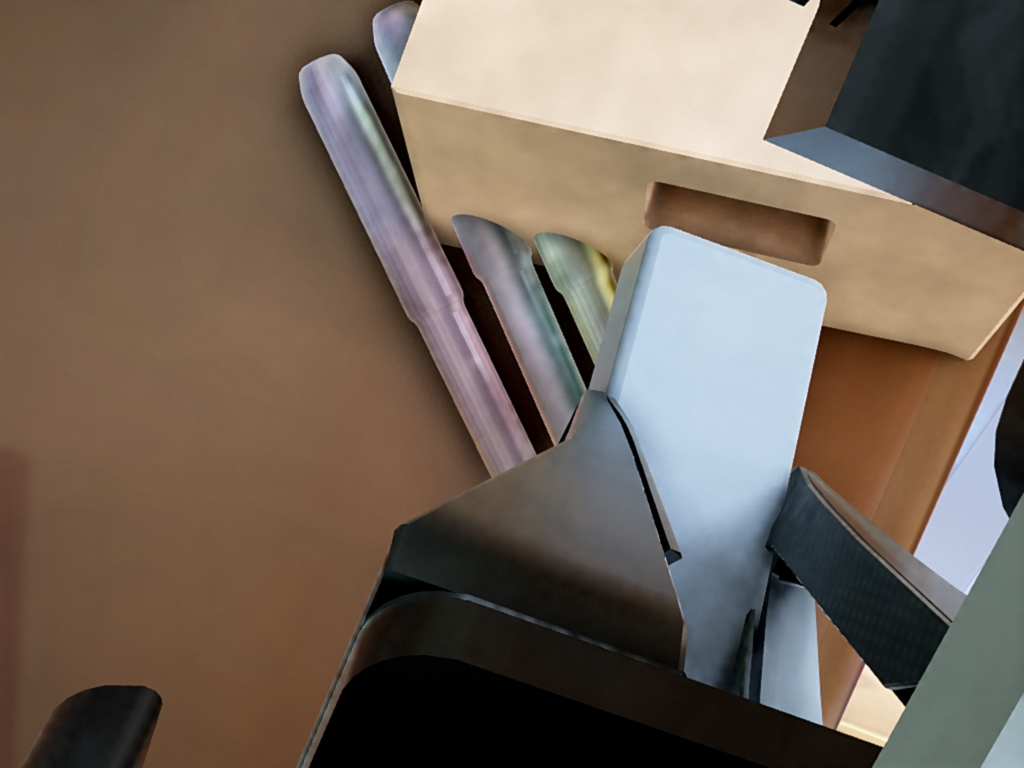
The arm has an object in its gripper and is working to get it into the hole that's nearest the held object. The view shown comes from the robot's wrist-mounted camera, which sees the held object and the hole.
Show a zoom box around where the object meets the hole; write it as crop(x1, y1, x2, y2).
crop(404, 10, 1024, 630)
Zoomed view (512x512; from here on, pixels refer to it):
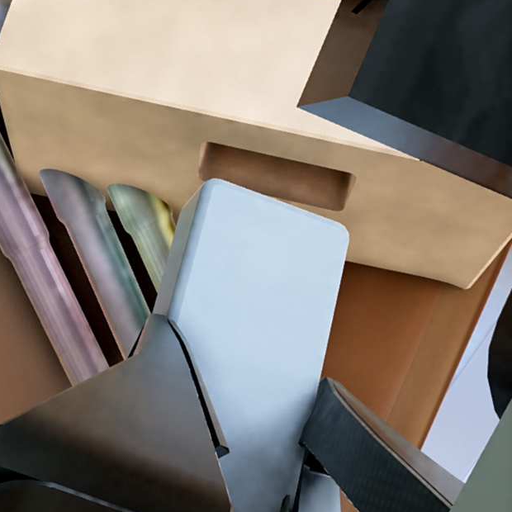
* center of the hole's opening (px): (273, 177)
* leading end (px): (265, 213)
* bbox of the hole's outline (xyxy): [197, 139, 358, 212]
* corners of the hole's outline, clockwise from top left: (201, 139), (358, 174), (342, 212), (197, 179)
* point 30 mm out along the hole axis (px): (234, 335)
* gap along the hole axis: 9.4 mm
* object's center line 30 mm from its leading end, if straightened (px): (224, 380)
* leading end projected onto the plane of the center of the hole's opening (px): (277, 164)

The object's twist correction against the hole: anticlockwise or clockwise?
The twist correction is anticlockwise.

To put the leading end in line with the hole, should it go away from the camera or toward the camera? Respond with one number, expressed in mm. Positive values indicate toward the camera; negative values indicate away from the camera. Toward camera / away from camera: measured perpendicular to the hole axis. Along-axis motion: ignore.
-4.6

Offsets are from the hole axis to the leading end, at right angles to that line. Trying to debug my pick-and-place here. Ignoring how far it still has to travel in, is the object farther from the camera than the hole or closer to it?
Closer

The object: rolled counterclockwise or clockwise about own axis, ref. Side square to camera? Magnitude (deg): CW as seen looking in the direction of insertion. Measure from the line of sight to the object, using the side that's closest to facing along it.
clockwise, 17°

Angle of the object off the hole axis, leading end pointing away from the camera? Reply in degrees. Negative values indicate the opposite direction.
0
